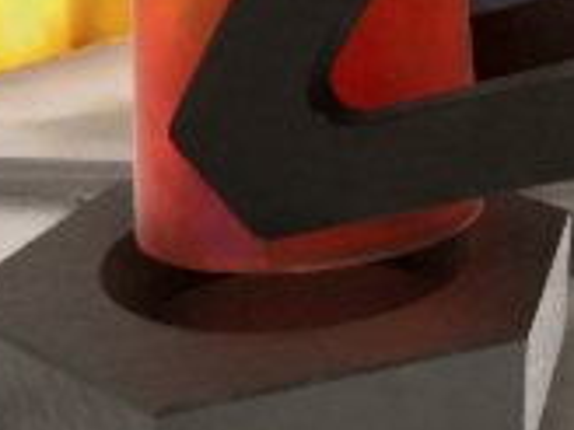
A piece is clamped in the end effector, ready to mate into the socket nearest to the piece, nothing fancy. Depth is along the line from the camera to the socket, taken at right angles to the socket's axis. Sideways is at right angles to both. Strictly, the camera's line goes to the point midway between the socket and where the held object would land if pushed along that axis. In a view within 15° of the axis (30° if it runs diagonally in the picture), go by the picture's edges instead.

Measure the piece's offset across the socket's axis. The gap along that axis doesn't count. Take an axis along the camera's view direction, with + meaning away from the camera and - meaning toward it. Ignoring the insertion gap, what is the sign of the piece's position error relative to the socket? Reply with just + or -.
+
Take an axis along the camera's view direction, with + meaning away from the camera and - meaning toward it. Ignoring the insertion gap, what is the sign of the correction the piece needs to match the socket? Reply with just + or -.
-
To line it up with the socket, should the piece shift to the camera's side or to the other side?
the camera's side
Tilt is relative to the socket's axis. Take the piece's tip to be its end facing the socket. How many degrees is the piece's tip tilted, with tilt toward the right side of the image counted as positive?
1.9°
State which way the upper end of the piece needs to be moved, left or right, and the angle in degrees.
Right, 1.9 degrees
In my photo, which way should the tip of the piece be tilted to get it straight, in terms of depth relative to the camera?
Away from the camera
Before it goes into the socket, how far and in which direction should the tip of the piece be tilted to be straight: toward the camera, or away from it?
4.7° away from the camera
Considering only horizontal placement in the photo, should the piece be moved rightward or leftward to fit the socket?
It should be moved leftward.
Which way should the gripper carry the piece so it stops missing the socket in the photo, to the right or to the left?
It should carry it to the left.
